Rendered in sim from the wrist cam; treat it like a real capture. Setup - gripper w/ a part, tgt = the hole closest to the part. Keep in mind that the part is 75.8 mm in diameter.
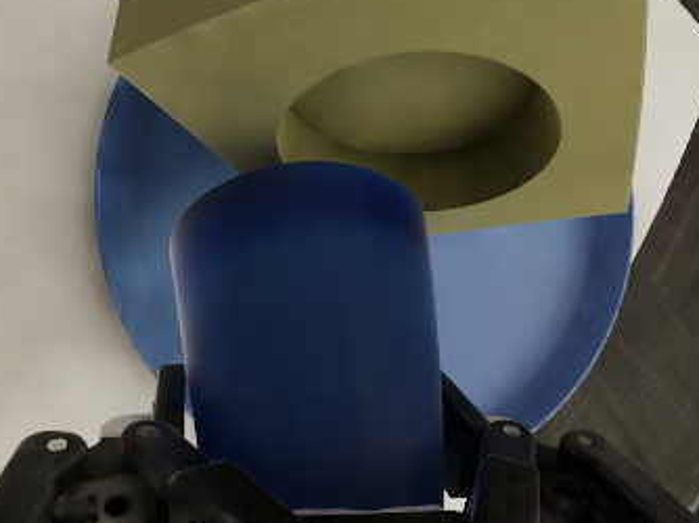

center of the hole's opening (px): (421, 147)
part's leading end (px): (299, 246)
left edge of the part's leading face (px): (174, 265)
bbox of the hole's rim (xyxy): [277, 51, 561, 211]
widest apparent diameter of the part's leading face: 257 px
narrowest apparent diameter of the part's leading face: 146 px
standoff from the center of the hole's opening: 17.5 mm
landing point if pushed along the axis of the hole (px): (299, 194)
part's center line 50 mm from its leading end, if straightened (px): (295, 418)
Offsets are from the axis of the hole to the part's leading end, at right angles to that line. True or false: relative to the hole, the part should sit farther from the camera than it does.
False
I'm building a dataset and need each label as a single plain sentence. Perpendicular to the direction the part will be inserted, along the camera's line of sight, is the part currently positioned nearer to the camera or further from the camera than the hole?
It is positioned further from the camera.
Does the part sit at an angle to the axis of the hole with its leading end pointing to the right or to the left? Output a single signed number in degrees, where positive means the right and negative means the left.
-8
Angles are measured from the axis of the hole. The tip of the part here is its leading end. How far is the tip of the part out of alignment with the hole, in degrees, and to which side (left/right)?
8 degrees, left
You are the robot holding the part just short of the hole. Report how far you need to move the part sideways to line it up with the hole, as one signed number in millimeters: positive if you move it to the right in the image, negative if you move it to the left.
+35.3 mm
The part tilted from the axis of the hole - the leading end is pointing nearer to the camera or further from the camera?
further
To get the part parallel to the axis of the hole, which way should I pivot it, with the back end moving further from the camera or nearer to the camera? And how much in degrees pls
further, 9°
